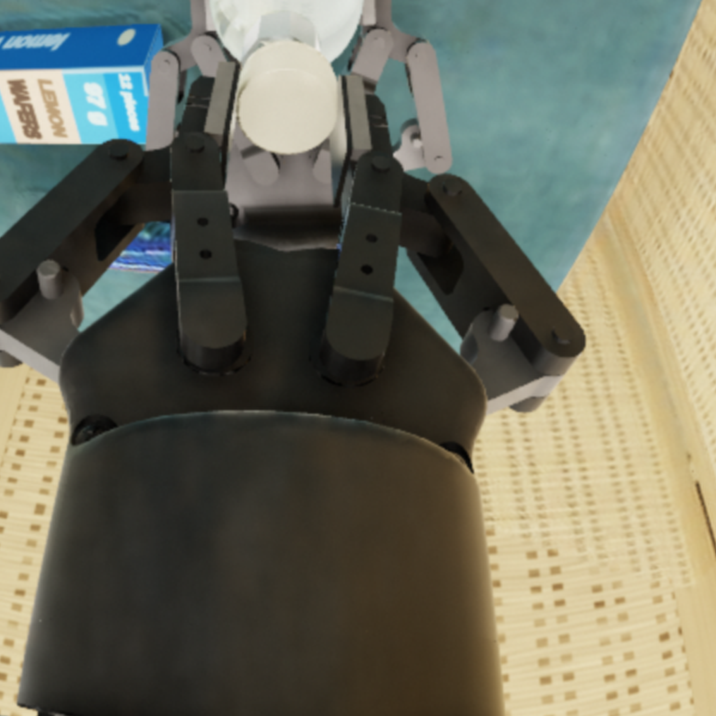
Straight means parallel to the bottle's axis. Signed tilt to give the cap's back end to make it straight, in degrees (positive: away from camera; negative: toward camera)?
+4°

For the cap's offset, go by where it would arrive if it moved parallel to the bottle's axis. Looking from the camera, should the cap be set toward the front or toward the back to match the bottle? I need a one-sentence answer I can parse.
It should be set toward the front.

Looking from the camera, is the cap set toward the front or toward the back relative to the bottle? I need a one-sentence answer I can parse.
It is set toward the back.

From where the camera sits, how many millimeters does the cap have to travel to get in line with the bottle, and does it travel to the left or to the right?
2.5 mm, to the left
